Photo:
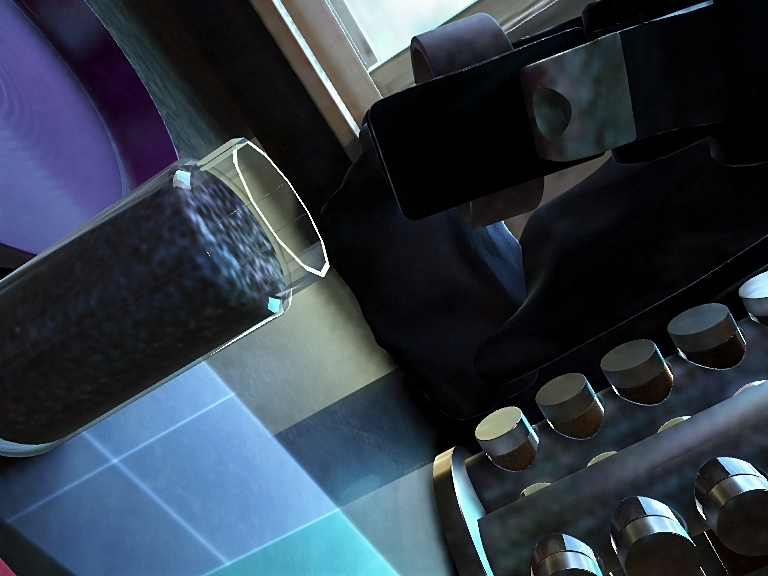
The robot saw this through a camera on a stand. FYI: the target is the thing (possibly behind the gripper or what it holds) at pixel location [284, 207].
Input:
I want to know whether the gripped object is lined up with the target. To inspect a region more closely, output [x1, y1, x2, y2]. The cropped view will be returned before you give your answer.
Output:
[170, 0, 570, 400]
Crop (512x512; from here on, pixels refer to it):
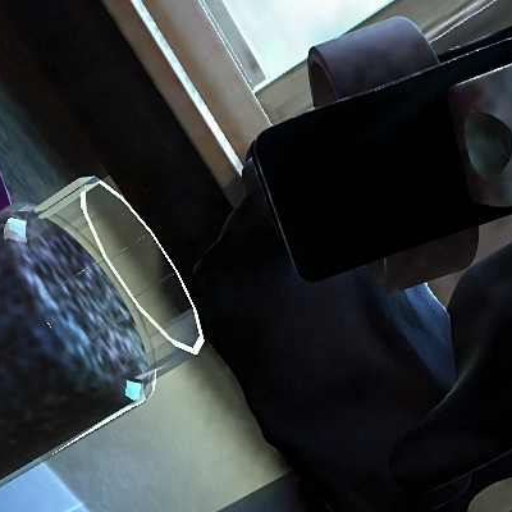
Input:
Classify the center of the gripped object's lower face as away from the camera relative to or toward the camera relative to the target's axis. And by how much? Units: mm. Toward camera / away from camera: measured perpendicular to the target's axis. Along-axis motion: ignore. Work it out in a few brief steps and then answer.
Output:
Leading end at [346, 177], target at [146, 265]
Gap along the axis ≈ 38.3 mm
Pushed straight on, it lands at [163, 291]
Its miss has a component of 0.3 px away from the camera
Scale that way ≈ 1.46 px/mm
Offset = 0.3 / 1.46 = 0.2 mm
=> Away, 0.2 mm
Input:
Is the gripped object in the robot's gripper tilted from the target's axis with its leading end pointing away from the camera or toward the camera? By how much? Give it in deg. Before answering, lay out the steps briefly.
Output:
If it were straight, the gripped object would be seen about 92° from end-on
It's seen about 98° from end-on
Its rear end leans 98 - 92 = 6° away from the camera, so its leading end points toward the camera
=> Toward, 6°
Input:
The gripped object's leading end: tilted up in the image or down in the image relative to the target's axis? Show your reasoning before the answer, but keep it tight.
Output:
Leading end at [346, 177]
10 mm back along its center line: [402, 158]
If it were straight, that would be at [398, 145]
The difference has a component of 12.9 px down in the image
At about 5.98 px/mm, that's 12.9 / 5.98 = 2.2 mm
Its rear end leans asin(2.2 / 10) = 13° that way, so its leading end points up in the image
=> Up
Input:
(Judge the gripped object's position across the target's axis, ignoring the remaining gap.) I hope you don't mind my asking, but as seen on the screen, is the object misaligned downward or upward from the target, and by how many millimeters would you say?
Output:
Downward, 5.4 mm
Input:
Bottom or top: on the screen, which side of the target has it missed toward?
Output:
bottom
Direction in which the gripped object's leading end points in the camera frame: [-0.95, 0.32, 0.05]
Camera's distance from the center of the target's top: 12.9 cm
